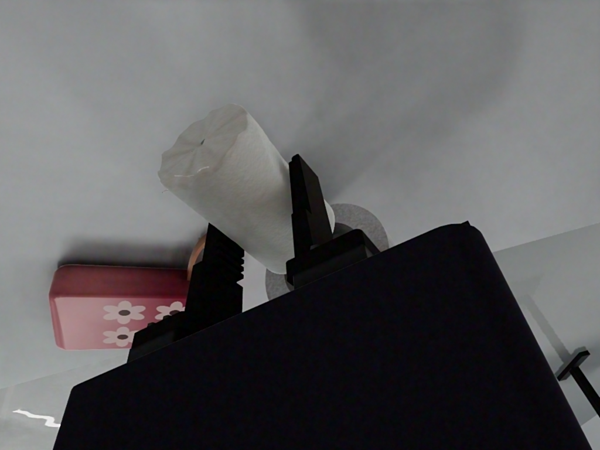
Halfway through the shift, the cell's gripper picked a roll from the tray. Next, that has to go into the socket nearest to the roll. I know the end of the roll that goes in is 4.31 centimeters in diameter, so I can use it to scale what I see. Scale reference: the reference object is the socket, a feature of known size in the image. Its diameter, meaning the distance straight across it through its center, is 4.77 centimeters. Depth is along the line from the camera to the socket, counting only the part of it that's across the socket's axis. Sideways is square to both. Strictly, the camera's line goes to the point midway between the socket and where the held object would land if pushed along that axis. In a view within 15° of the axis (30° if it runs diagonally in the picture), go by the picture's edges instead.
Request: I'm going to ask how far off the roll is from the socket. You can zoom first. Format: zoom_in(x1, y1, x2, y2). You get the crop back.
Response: zoom_in(150, 70, 470, 390)
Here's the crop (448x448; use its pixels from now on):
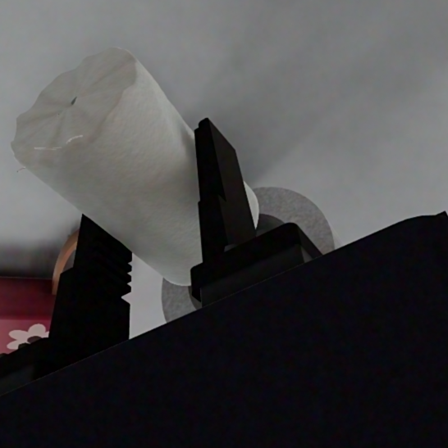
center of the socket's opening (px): (240, 266)
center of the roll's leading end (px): (206, 232)
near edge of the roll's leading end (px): (237, 262)
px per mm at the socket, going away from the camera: 2.0
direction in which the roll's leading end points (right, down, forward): [0.55, 0.55, 0.63]
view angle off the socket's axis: 39°
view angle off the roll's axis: 50°
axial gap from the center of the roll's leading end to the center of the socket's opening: 27.2 mm
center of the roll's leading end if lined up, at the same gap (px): (205, 232)
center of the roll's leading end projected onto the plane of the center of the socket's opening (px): (241, 266)

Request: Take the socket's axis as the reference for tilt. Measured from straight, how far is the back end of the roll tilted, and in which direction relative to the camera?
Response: 6°, away from the camera

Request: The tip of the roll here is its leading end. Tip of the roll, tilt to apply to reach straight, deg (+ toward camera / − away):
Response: -6°

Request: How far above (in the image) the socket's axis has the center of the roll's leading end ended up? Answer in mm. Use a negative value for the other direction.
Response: 0.3
